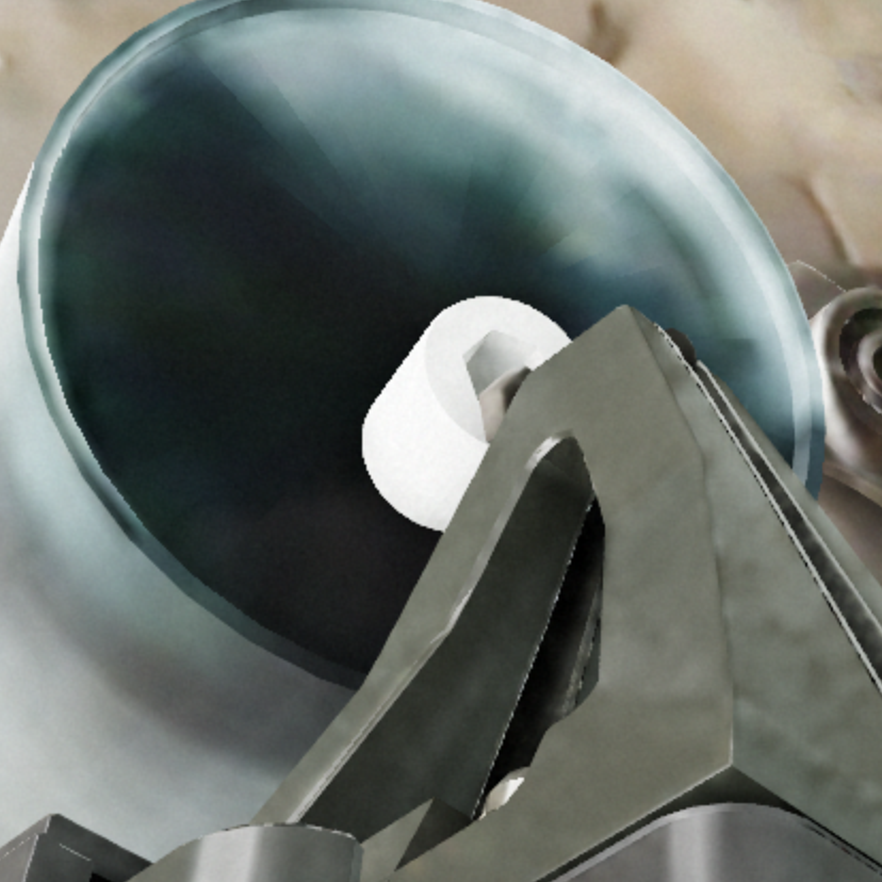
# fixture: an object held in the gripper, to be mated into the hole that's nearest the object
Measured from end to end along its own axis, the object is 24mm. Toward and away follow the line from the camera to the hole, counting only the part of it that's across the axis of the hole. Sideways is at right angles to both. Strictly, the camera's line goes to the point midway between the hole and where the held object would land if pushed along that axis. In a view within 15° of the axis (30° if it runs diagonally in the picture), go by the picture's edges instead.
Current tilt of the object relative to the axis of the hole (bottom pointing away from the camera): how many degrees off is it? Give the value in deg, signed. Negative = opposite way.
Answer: 1

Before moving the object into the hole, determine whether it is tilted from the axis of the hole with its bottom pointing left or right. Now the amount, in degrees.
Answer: 19° left

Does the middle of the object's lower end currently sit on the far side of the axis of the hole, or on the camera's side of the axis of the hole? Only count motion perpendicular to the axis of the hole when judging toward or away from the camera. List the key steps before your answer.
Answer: Bottom at [510, 418], hole at [508, 373]
Gap along the axis ≈ 3.2 mm
Pushed straight in, it lands at [497, 434]
Its miss has a component of 54.2 px towards the camera
Scale that way ≈ 7.87 px/mm
Offset = 54.2 / 7.87 = 6.9 mm
=> camera's side

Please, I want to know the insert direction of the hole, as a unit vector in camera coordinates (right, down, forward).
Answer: [-0.47, 0.58, 0.67]

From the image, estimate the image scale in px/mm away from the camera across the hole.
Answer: 7.7

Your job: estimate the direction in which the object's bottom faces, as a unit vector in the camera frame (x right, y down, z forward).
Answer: [-0.69, 0.34, 0.64]

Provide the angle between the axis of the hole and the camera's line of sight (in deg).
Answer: 39
